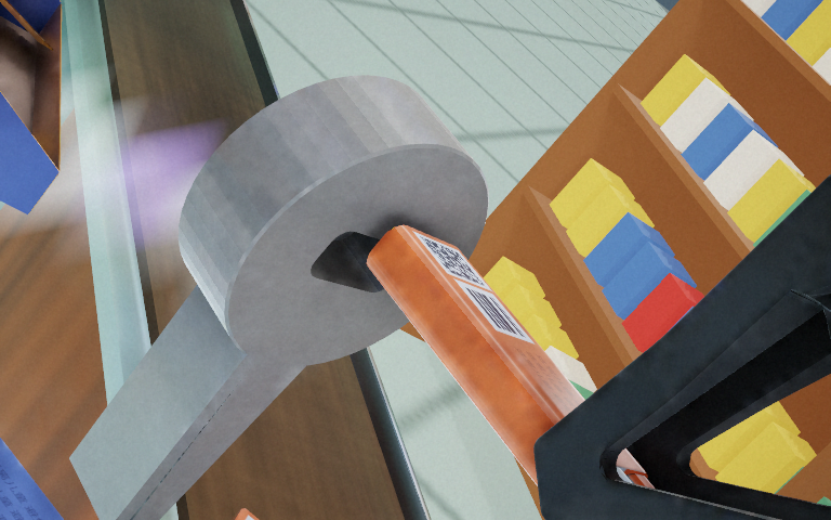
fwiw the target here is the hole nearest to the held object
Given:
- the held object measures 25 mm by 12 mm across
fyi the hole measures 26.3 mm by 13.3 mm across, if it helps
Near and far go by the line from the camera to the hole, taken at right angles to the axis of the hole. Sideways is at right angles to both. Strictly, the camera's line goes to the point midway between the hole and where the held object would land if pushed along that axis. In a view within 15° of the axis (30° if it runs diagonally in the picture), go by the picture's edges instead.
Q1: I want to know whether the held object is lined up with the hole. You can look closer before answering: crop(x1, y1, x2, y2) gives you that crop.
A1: crop(200, 70, 610, 480)
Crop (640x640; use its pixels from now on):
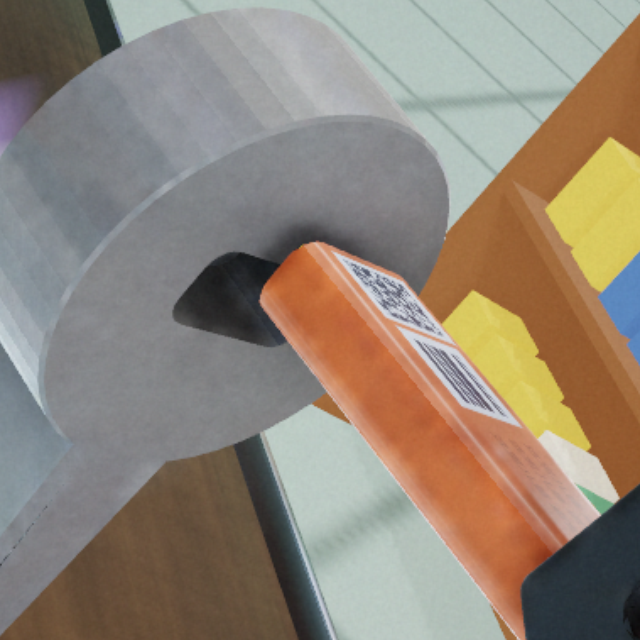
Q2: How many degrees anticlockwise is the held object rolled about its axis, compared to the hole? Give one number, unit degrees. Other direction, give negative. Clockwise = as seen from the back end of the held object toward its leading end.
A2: -3
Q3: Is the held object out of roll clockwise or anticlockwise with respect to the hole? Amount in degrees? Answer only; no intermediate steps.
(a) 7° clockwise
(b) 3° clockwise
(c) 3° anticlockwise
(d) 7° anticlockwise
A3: b
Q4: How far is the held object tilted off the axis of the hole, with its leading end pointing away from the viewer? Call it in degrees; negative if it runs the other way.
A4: +2
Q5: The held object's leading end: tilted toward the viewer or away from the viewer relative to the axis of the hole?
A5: away
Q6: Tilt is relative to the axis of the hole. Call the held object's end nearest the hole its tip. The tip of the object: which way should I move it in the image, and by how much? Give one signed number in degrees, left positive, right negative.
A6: -2°
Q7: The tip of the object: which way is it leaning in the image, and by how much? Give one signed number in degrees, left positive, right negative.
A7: 2°
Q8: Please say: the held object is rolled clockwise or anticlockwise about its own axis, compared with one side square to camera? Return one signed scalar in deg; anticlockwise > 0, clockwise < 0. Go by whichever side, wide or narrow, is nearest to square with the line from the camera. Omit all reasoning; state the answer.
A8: +18
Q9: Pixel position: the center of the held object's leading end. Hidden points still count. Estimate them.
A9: (331, 289)
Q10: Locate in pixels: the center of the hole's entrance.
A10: (254, 301)
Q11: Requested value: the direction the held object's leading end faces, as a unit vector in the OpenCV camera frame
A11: [-0.52, -0.64, 0.57]
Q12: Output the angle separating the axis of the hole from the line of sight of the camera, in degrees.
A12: 57
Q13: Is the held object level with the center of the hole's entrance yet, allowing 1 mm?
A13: no
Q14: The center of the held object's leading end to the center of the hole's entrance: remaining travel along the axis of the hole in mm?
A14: 5 mm
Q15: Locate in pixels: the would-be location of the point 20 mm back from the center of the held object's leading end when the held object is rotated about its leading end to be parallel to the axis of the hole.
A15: (409, 393)
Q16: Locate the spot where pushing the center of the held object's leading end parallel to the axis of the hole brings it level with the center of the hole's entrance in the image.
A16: (311, 262)
